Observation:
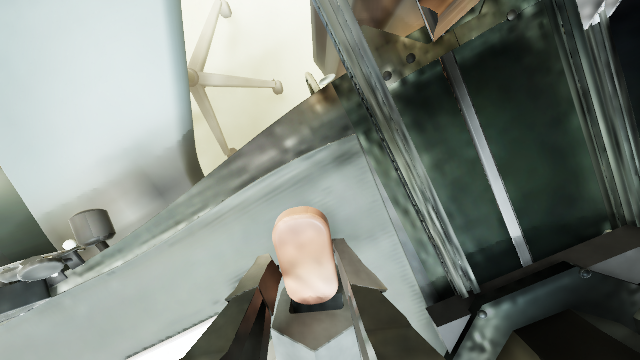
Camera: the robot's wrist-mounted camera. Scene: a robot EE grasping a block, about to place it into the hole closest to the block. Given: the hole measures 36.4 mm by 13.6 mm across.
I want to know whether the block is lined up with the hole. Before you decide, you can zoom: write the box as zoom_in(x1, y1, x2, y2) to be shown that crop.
zoom_in(250, 160, 440, 350)
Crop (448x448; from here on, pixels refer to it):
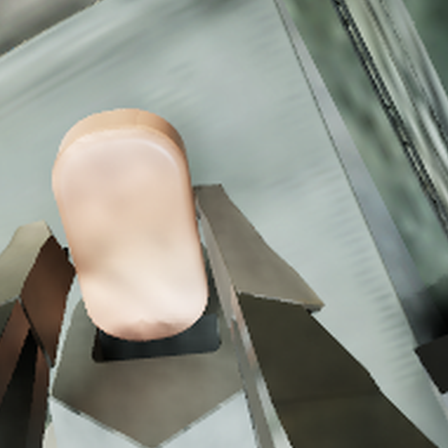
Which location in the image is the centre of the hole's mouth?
[156, 337]
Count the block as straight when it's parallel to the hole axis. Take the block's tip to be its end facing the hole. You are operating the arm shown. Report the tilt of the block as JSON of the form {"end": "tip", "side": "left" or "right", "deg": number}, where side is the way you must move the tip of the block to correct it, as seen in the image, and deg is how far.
{"end": "tip", "side": "left", "deg": 3}
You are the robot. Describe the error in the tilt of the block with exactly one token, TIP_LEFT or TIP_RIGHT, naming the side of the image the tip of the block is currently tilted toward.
TIP_RIGHT
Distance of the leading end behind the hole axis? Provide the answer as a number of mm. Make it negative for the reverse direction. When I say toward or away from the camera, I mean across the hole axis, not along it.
0.4
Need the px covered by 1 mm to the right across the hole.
3.5
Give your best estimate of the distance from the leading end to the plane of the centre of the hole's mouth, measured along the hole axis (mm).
3.5 mm
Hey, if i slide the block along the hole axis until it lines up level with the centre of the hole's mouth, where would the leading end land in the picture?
[156, 336]
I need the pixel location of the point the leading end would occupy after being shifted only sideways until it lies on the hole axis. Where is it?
[154, 327]
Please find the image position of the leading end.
[155, 325]
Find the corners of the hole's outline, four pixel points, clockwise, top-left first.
[97, 325], [217, 314], [222, 351], [89, 363]
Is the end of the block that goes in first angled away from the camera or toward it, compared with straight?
away
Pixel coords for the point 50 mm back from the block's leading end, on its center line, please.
[123, 179]
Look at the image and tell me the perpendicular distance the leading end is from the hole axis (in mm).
0.4 mm
